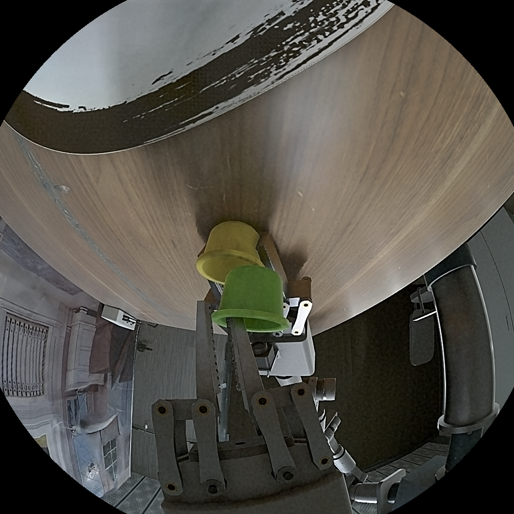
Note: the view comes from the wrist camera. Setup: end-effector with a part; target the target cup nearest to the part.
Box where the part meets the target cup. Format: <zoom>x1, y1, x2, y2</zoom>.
<zoom>150, 190, 340, 380</zoom>
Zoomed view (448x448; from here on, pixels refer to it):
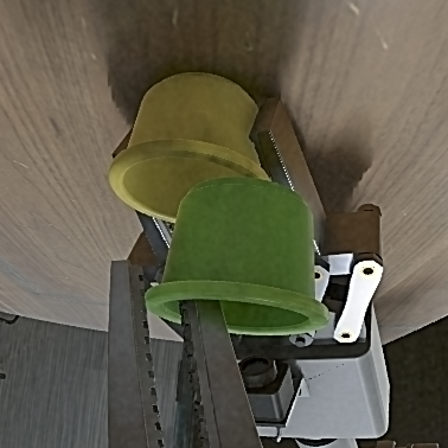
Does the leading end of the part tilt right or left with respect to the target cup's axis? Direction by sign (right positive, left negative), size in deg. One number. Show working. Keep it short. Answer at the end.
Leading end at (246, 205)
30 mm back along its center line: (237, 304)
If it were straight, that would be at (239, 304)
The difference has a component of 2.8 px left
At about 3.65 px/mm, that's 2.8 / 3.65 = 0.8 mm
Its back end leans asin(0.8 / 30) = 2° that way, so its leading end points right
So: 2
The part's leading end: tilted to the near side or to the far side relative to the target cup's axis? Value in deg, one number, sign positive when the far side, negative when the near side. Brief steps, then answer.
If it were straight, the part would be seen about 65° from end-on
It's seen about 65° from end-on
Its back end leans 65 - 65 = 0°
So: 0
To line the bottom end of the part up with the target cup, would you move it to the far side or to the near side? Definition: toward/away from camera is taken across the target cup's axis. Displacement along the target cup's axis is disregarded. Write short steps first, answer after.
Leading end at (246, 205), target cup at (188, 194)
Gap along the axis ≈ 8.5 mm
Pushed straight in, it lands at (248, 181)
Its miss has a component of 19.3 px to the near side
Scale that way ≈ 1.43 px/mm
Offset = 19.3 / 1.43 = 13.5 mm
So: Far side
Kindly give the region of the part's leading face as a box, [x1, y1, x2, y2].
[186, 176, 307, 229]
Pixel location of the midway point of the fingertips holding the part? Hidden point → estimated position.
(161, 287)
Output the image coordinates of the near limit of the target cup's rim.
(188, 159)
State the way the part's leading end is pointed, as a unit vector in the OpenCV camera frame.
[0.09, -0.85, 0.52]
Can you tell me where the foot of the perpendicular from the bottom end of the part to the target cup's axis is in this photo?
(185, 217)
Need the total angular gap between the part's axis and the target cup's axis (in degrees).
1
